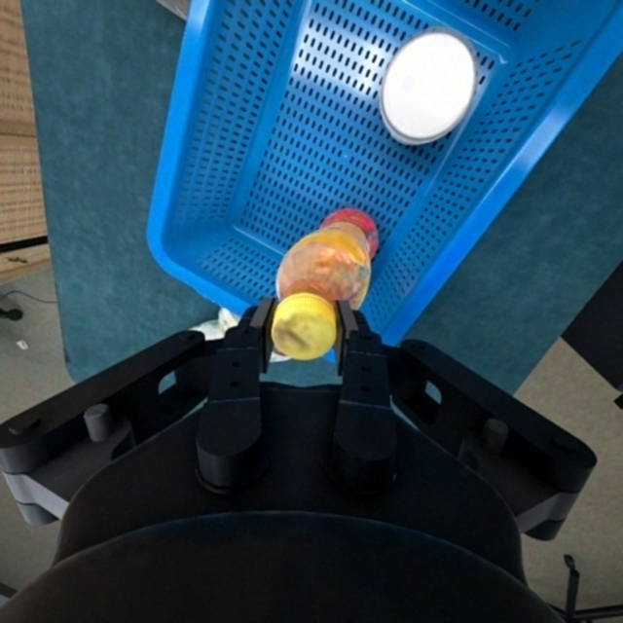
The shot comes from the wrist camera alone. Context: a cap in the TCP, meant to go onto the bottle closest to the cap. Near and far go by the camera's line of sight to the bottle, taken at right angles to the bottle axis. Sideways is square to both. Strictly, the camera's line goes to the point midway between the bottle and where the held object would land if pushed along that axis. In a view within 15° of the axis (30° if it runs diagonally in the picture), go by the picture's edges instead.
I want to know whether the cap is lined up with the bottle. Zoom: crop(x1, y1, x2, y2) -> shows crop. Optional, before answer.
crop(230, 230, 380, 380)
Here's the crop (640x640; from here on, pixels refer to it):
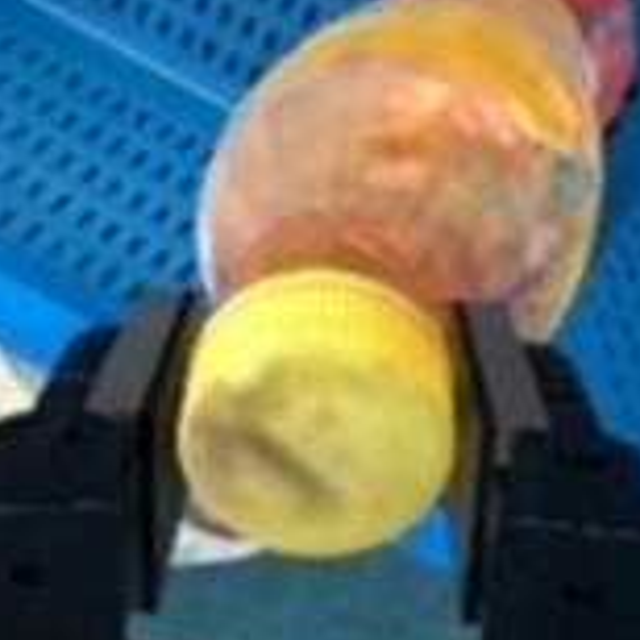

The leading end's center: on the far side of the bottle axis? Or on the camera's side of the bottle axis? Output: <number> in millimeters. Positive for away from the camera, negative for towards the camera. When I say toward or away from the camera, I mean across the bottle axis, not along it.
-8

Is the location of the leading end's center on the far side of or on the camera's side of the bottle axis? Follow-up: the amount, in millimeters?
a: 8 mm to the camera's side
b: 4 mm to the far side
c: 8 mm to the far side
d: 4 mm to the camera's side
a

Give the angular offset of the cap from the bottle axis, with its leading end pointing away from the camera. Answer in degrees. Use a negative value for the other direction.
-1

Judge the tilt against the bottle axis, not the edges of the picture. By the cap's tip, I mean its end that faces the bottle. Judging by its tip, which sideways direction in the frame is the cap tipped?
Left

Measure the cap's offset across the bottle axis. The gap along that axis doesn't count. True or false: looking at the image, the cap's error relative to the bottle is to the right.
True

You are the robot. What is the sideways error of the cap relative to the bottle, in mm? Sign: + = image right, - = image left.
+2 mm

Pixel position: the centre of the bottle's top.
(317,351)

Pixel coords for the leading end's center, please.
(320,385)

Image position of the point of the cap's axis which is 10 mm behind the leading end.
(319,435)

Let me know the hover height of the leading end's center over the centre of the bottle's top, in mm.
22 mm

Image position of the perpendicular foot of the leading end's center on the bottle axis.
(275,425)

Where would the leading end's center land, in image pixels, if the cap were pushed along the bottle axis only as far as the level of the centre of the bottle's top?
(358,313)
